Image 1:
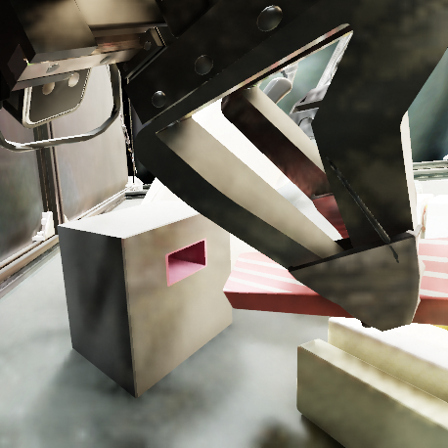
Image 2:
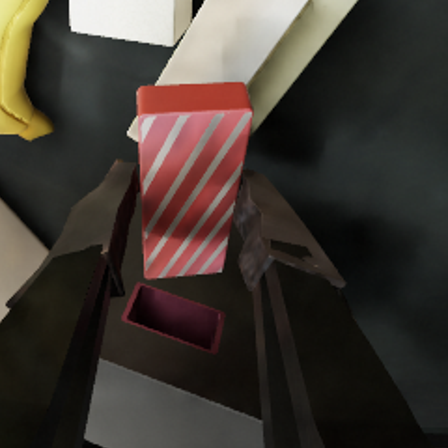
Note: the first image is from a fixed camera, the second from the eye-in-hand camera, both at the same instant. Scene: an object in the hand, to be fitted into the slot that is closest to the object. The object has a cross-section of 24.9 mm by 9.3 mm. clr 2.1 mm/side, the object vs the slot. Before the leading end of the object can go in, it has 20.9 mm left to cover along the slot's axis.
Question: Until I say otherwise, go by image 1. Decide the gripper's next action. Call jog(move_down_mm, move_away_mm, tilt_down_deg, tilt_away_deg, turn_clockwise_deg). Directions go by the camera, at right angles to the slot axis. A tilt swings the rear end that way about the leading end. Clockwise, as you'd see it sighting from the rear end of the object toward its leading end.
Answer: jog(-3.1, -3.0, 14, 4, 23)

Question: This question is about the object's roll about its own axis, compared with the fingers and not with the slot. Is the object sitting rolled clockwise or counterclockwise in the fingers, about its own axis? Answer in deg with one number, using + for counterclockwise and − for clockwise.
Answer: +8
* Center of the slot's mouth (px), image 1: x=188, y=260
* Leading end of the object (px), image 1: x=235, y=279
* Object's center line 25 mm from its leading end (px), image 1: x=309, y=279
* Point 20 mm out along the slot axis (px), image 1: x=231, y=270
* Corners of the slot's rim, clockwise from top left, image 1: x=167, y=255, x=204, y=239, x=205, y=265, x=169, y=284
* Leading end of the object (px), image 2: x=182, y=262
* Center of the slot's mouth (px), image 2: x=174, y=316
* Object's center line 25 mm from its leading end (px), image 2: x=185, y=220
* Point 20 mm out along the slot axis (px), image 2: x=183, y=275
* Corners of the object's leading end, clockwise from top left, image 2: x=143, y=251, x=218, y=245, x=223, y=273, x=144, y=280
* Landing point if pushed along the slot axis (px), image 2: x=173, y=304
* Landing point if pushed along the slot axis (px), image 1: x=190, y=268
